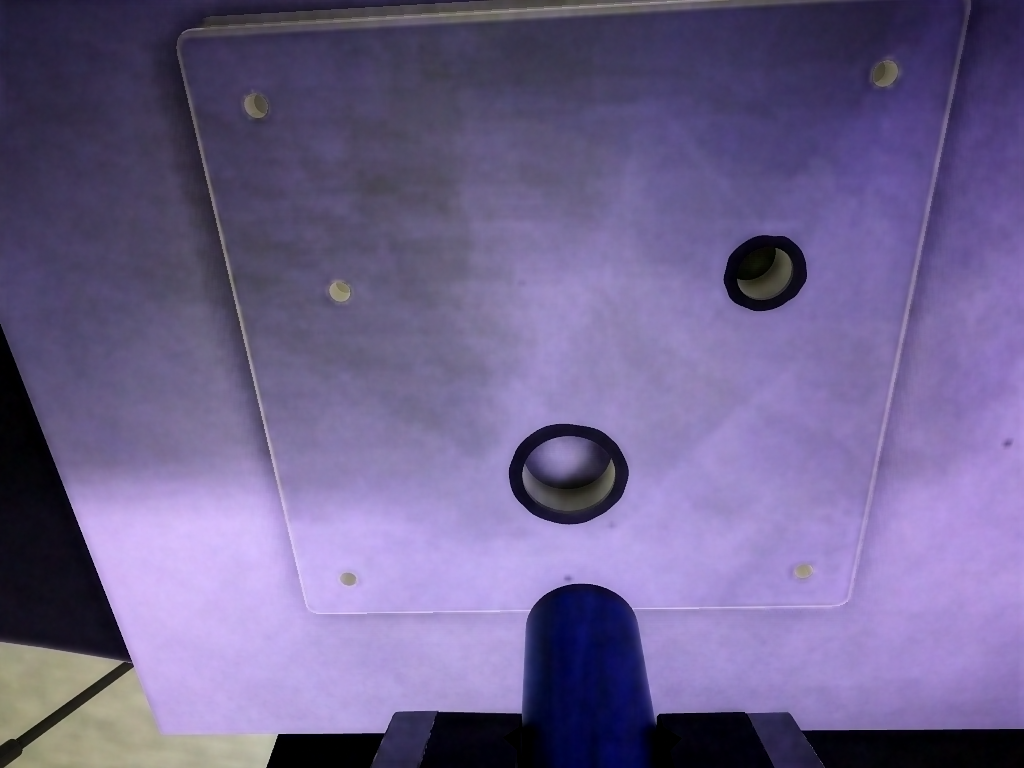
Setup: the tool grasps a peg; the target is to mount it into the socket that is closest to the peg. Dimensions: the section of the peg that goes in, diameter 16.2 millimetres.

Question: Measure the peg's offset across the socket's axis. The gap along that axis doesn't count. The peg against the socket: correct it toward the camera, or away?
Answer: toward the camera
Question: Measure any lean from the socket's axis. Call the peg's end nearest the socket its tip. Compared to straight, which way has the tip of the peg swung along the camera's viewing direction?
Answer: Away from the camera
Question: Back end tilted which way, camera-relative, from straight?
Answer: Toward the camera.
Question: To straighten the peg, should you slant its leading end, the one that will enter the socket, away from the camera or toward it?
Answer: toward
